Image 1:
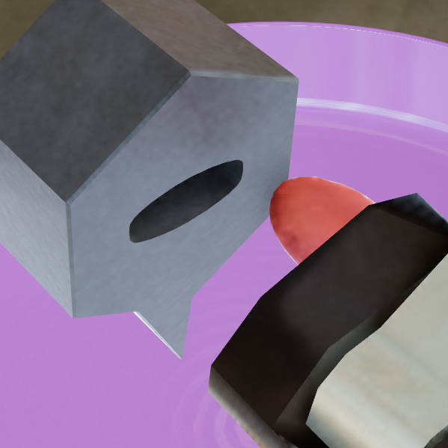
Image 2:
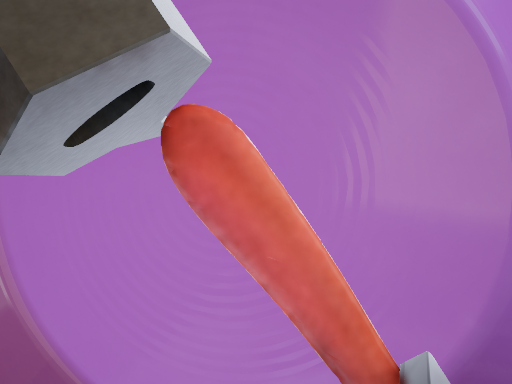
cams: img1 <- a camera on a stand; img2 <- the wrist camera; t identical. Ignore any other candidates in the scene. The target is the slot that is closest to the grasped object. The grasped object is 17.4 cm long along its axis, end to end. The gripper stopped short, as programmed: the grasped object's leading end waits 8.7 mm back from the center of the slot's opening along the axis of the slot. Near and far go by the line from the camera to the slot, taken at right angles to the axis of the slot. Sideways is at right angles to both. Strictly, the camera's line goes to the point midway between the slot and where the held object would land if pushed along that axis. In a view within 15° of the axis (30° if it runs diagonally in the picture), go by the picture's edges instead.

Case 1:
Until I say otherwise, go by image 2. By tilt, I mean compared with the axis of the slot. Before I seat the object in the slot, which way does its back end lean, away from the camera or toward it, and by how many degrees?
Away from the camera, by 5 degrees.
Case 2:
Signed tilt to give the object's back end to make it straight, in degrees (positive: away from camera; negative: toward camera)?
-5°
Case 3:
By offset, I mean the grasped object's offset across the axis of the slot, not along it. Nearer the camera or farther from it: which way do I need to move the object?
Farther from it.
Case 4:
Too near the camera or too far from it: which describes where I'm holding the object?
Too near the camera.
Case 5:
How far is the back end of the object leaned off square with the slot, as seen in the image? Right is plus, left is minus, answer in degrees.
2°
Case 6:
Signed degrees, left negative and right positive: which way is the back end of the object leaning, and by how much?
+2°
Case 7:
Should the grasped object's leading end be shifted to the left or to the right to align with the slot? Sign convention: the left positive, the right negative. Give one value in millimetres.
12.3
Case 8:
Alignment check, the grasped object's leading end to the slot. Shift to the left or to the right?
Left
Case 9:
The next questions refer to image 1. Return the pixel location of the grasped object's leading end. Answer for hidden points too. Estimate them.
(283, 183)
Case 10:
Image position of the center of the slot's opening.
(187, 201)
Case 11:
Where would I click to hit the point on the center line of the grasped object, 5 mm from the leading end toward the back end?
(302, 201)
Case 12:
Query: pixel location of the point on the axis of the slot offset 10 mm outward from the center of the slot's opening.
(225, 234)
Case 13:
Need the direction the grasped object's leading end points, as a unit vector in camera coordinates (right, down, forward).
[-0.58, -0.65, 0.48]
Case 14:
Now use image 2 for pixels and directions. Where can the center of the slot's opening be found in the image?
(109, 114)
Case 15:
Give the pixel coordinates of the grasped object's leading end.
(173, 108)
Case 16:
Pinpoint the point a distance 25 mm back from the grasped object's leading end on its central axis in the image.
(241, 206)
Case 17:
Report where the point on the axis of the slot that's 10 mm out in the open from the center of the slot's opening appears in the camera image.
(133, 151)
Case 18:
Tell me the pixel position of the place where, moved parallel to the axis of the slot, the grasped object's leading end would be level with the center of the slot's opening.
(151, 75)
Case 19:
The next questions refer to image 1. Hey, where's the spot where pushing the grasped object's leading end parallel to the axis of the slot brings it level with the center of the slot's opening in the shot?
(249, 155)
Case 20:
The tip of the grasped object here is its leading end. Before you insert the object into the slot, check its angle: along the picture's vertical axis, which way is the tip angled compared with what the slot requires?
Up
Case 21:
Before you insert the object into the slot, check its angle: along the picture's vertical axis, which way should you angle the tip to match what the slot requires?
Down
